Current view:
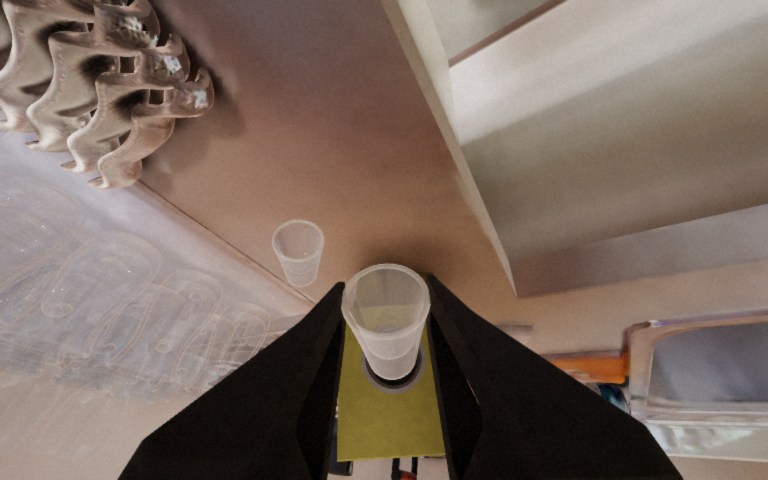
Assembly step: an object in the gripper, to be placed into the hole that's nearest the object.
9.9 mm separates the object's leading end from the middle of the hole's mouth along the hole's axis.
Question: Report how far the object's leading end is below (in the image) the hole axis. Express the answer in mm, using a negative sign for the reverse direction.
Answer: -0.6
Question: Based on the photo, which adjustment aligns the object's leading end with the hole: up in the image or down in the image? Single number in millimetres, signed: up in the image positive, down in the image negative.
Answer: -0.6
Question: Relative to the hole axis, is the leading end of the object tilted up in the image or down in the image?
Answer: down
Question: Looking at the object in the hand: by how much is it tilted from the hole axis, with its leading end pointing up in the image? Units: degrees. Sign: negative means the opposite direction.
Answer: -21
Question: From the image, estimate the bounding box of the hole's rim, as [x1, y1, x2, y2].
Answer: [365, 327, 421, 388]
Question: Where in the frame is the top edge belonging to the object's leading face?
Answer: [392, 332]
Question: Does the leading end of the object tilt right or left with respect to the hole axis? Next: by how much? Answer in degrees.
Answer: 2° right
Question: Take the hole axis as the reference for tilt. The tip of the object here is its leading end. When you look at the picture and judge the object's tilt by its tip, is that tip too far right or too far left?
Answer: The tip is too far right.
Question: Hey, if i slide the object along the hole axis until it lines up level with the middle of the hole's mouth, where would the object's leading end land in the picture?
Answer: [392, 355]
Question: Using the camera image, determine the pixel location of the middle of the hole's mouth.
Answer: [393, 357]
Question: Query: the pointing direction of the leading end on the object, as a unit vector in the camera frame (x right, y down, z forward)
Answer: [0.07, 0.72, 0.69]
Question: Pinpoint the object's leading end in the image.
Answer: [392, 354]
